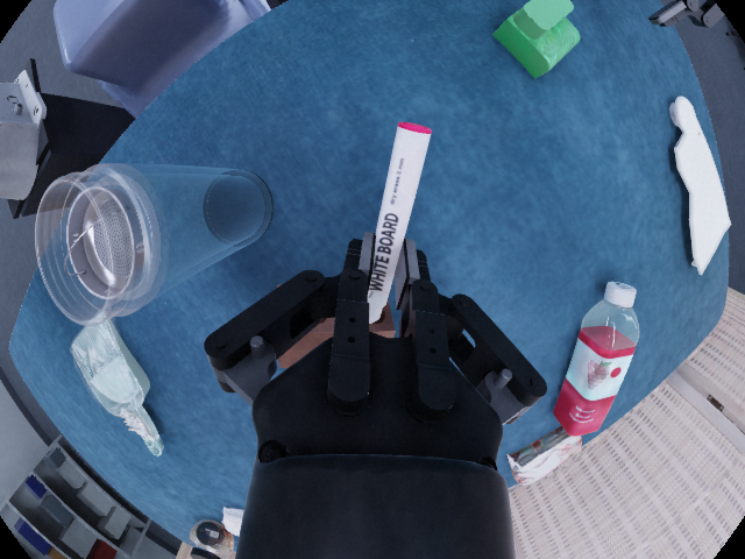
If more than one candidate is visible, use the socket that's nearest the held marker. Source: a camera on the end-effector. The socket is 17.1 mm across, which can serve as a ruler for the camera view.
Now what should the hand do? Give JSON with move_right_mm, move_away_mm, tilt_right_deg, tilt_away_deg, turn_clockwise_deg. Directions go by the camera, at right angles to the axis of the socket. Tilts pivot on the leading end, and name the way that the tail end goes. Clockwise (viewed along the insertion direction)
{"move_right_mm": 1.9, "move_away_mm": 7.3, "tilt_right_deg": 0, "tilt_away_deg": -6, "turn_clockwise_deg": 0}
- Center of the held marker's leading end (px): (369, 320)
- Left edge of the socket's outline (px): (361, 311)
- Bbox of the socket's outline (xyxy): [361, 304, 385, 324]
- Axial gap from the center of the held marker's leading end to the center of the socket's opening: 1 mm
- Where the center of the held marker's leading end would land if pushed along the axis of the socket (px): (369, 321)
